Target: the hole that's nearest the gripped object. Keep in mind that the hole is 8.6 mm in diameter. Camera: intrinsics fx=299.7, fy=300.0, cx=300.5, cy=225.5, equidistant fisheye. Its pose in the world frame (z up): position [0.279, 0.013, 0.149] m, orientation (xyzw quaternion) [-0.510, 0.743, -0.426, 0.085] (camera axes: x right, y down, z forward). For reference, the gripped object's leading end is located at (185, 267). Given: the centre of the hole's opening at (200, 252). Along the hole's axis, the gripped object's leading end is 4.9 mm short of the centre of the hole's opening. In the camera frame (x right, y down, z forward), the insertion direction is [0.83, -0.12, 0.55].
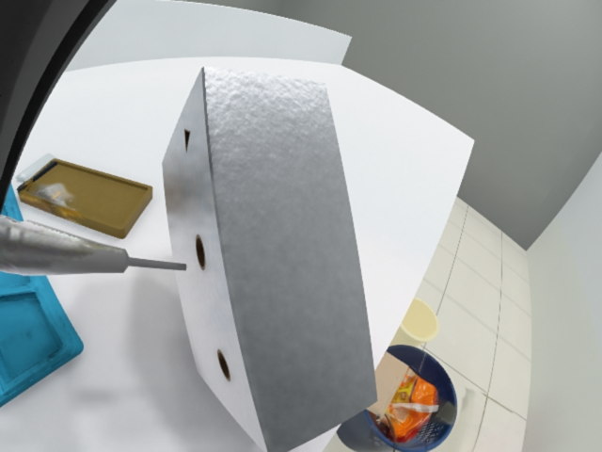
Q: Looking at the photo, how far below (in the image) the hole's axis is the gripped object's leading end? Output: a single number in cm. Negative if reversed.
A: 0.35
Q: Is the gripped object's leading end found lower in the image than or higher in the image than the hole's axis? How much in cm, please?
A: Lower, 0.35 cm
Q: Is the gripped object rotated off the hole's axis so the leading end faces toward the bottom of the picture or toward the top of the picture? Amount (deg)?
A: Down, 14°
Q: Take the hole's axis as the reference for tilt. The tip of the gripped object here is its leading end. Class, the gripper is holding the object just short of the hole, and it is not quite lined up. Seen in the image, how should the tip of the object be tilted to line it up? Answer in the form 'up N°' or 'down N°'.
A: up 14°
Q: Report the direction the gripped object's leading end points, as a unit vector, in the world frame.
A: [-0.10, -0.96, -0.25]
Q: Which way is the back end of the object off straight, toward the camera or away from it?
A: Toward the camera, by 8°.
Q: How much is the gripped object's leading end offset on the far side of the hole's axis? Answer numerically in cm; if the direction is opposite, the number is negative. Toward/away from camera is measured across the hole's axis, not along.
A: 0.07
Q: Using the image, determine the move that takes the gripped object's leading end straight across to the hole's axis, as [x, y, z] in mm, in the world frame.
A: [2.3, 0.0, 2.7]
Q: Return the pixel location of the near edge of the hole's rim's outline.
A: (203, 251)
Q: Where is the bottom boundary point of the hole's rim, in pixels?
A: (202, 267)
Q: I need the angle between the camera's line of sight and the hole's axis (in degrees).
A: 77°
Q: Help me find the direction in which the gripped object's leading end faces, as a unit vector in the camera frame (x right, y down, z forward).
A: [0.77, 0.14, 0.63]
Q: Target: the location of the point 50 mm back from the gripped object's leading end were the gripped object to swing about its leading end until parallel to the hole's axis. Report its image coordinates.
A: (20, 292)
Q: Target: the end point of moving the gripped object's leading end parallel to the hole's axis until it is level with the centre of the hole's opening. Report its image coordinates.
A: (201, 264)
